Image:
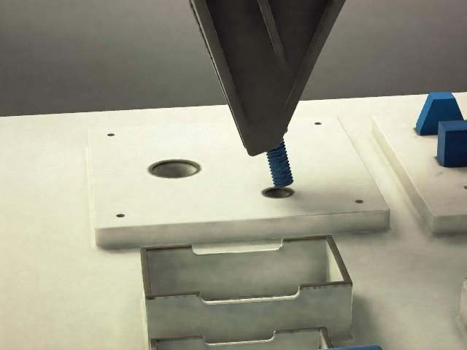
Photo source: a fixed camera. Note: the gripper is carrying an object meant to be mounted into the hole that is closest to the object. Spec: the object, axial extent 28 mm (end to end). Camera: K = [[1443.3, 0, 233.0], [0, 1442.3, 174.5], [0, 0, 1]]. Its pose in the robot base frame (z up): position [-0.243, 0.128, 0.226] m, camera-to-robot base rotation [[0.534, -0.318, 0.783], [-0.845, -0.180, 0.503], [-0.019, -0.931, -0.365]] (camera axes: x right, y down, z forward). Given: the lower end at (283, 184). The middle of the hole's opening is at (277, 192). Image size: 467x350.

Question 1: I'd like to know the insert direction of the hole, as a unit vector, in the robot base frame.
[0.00, 0.00, -1.00]
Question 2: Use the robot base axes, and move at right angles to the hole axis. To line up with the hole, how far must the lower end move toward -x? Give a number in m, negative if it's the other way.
0.0011
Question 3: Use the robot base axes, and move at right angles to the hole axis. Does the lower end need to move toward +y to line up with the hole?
Yes
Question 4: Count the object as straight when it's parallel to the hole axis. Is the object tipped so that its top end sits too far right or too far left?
left
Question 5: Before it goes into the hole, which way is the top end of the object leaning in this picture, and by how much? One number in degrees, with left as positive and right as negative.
12°
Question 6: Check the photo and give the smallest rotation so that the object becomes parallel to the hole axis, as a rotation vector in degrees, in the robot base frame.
[15, -1, 0]
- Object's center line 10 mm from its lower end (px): (278, 159)
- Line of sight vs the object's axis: 78 degrees
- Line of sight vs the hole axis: 68 degrees
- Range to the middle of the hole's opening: 55.8 cm
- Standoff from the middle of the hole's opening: 0.0034 m
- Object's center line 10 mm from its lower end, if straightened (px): (283, 160)
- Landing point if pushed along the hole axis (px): (284, 192)
